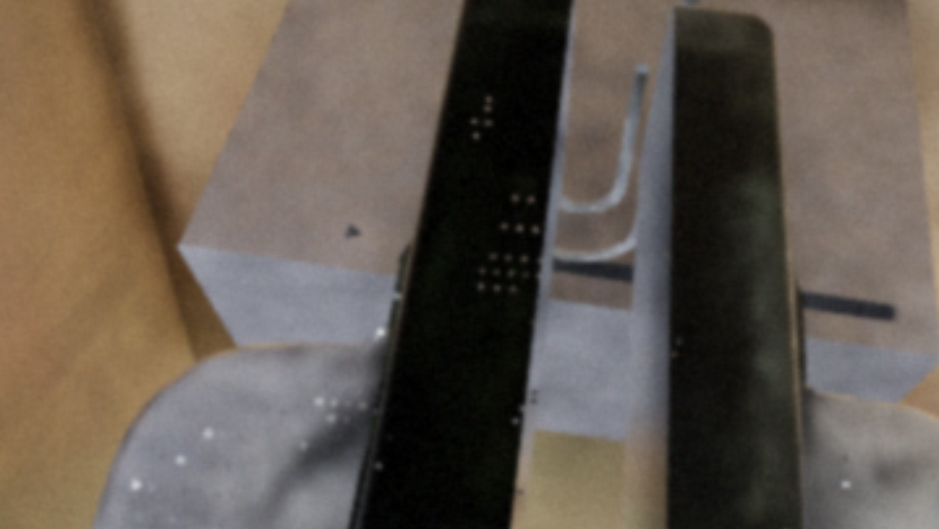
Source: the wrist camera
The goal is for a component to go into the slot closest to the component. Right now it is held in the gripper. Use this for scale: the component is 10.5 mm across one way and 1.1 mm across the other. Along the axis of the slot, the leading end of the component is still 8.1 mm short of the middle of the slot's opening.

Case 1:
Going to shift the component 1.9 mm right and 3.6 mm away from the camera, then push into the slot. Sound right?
Not yet. Tilt the component's back end 2° away from the camera, pivoting on its leading end. Roll it 12° clockwise, as seen from its back end. Then make that move, and slide it straight in.
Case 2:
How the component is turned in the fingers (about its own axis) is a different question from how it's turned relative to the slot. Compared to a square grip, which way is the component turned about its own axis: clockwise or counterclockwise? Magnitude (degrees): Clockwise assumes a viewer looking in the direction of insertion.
8° counterclockwise
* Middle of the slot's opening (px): (602, 269)
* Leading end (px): (586, 259)
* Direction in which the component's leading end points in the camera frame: [-0.11, 0.52, 0.85]
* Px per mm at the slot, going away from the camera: 7.8
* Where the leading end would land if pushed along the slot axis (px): (580, 295)
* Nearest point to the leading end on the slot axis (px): (609, 233)
